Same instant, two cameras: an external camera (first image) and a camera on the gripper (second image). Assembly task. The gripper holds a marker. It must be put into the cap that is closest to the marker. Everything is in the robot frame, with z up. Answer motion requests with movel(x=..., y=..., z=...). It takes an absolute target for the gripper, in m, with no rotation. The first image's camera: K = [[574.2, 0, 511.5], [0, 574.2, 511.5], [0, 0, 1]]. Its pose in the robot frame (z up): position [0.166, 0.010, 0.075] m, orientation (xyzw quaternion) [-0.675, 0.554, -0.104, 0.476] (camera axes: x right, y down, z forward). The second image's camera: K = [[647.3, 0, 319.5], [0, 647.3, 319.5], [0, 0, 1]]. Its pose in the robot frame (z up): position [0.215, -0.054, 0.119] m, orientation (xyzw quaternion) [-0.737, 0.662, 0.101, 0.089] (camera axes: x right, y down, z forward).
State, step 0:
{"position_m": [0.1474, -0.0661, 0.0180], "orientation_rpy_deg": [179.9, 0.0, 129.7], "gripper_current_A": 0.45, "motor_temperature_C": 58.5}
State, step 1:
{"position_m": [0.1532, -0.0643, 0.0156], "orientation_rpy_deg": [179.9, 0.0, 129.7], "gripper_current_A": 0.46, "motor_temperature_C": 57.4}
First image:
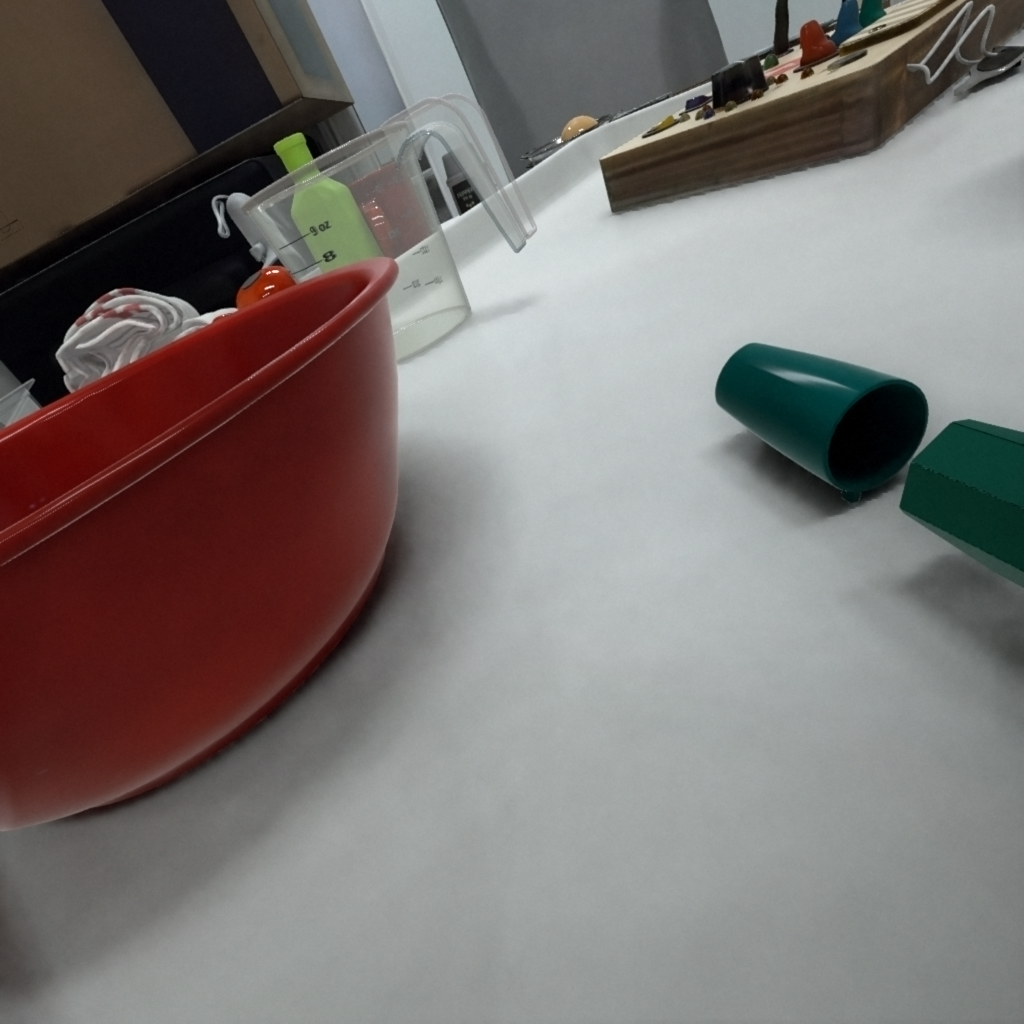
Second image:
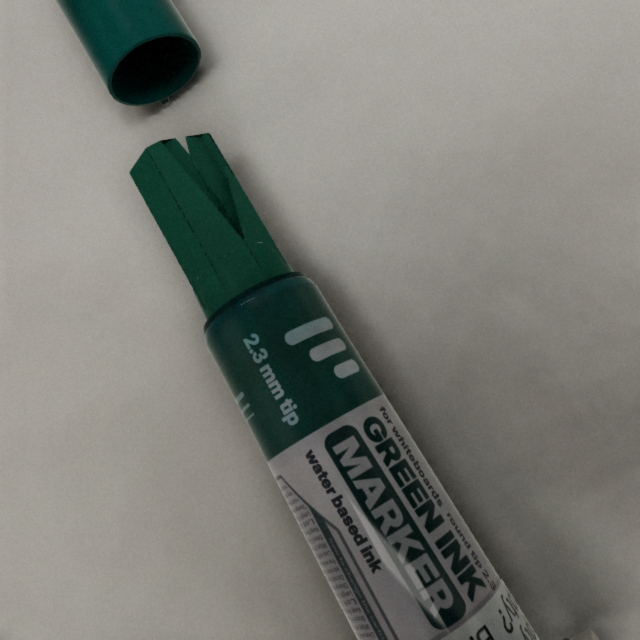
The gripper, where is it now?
[0.1532, -0.0643, 0.0156]
